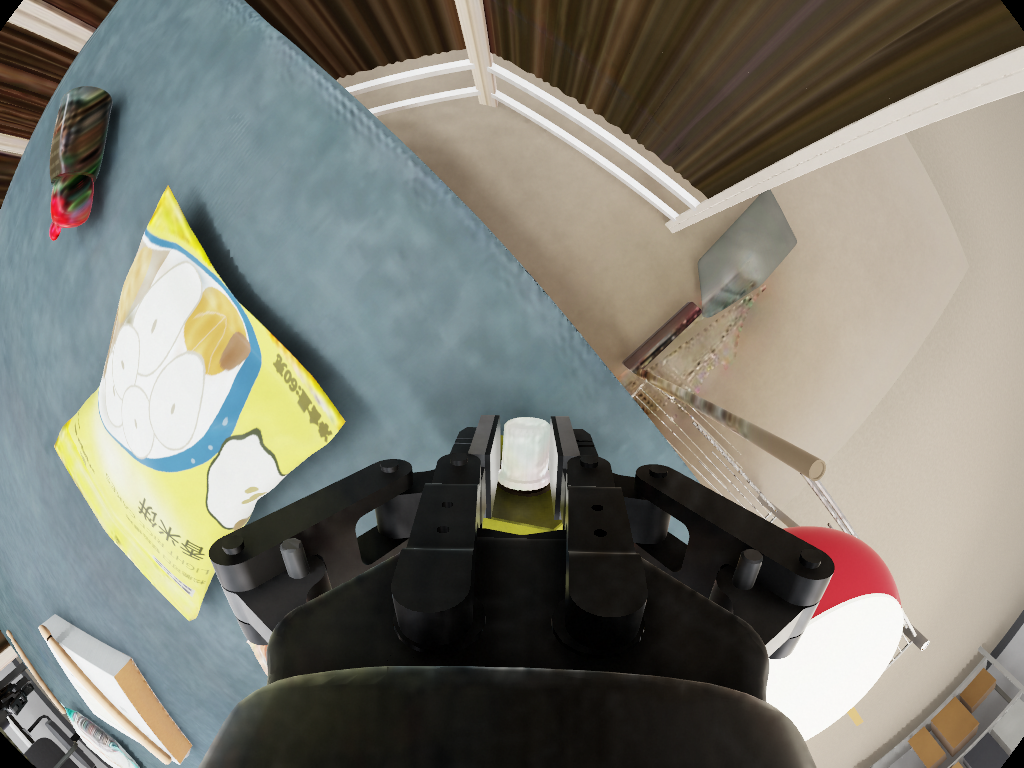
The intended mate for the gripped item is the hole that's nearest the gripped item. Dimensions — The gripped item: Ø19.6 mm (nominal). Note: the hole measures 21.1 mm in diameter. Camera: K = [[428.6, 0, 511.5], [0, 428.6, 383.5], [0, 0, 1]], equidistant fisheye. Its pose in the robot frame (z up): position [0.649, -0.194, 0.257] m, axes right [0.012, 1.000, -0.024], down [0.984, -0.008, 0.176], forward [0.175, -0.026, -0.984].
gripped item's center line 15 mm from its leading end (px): (525, 442)

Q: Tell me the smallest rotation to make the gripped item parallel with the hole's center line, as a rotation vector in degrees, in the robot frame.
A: [0, 15, -5]
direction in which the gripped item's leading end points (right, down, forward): [-0.02, 0.98, 0.19]
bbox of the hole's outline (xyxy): [495, 460, 550, 493]

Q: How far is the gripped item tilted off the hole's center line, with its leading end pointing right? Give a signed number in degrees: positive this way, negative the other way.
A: 6

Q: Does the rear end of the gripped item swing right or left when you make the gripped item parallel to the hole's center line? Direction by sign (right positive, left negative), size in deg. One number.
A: 6

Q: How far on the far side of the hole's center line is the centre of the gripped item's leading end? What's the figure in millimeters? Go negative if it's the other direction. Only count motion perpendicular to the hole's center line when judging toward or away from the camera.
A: -8

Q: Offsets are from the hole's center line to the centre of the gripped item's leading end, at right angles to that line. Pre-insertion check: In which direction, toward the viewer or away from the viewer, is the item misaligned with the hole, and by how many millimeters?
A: Toward the viewer, 8 mm

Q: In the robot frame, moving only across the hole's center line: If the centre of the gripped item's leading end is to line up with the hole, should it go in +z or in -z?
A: -z
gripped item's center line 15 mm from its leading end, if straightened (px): (529, 447)
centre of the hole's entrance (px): (522, 476)
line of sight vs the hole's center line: 52°
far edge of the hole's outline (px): (525, 460)

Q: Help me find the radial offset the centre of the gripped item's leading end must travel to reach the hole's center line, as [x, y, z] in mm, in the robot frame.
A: [-2.1, 0.1, -7.3]

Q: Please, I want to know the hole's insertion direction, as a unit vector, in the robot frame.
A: [0.95, -0.12, -0.27]
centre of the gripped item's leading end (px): (524, 480)

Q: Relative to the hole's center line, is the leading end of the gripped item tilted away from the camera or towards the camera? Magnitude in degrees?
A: 14° towards

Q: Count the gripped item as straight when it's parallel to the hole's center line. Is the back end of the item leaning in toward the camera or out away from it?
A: away
